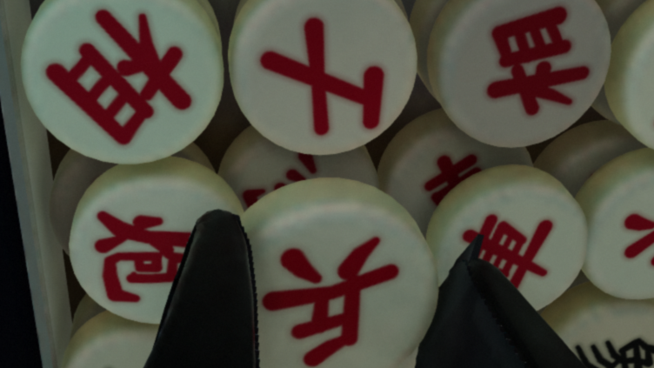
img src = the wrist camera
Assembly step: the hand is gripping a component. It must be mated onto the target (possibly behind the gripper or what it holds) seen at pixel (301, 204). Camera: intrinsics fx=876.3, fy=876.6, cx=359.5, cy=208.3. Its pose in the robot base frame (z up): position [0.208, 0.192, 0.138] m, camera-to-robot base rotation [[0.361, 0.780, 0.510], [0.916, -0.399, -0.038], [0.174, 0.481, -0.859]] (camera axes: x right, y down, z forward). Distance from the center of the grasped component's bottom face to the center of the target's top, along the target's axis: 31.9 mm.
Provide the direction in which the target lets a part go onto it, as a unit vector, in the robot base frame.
[0.00, 0.00, -1.00]

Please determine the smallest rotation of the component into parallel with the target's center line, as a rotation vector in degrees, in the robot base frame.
[1, 4, 0]

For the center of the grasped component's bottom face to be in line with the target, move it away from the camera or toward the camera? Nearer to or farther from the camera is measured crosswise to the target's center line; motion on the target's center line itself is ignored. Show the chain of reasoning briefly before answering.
Leading end at (321, 269), target at (301, 204)
Gap along the axis ≈ 31.9 mm
Pushed straight on, it lands at (293, 159)
Its miss has a component of 45.7 px toward the camera
Scale that way ≈ 5.56 px/mm
Offset = 45.7 / 5.56 = 8.2 mm
So: Away

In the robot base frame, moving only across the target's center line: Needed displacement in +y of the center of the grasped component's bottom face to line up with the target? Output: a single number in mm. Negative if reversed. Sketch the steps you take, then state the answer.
Move right ≈ -0.5 mm, along [0.20, 0.98, 0.00]
Move away from the camera ≈ 8.2 mm, along [0.98, -0.20, 0.00]
y: -0.5 × 0.98 + 8.2 × -0.2 = -2.1 mm
So: -2.1

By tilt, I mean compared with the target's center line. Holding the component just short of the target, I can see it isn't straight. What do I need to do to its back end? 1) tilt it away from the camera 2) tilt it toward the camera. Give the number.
1

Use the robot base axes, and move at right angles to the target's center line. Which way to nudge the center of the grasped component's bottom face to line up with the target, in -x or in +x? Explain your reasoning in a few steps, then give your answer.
Move right ≈ -0.5 mm, along [0.20, 0.98, 0.00]
Move away from the camera ≈ 8.2 mm, along [0.98, -0.20, 0.00]
x: -0.5 × 0.2 + 8.2 × 0.98 = 7.9 mm
So: +x

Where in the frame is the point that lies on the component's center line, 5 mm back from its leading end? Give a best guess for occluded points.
(326, 289)

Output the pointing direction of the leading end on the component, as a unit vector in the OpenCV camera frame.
[-0.17, -0.42, 0.89]

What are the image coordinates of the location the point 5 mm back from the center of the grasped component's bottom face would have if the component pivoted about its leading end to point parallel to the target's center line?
(327, 292)

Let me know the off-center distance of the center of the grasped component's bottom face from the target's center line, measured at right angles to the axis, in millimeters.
8.2 mm
